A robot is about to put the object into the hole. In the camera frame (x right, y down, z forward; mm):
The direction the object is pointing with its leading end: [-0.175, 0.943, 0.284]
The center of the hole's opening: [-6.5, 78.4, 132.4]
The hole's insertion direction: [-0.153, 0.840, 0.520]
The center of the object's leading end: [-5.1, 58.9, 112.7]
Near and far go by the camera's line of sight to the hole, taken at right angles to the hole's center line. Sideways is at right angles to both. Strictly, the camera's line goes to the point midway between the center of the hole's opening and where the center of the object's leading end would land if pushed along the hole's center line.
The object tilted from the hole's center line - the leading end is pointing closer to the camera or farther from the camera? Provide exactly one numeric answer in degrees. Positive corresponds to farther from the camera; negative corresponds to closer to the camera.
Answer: -15
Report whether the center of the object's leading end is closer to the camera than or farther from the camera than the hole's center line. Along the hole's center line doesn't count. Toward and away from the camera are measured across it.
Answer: Closer
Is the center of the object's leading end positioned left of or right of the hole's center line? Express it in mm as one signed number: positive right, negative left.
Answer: -1
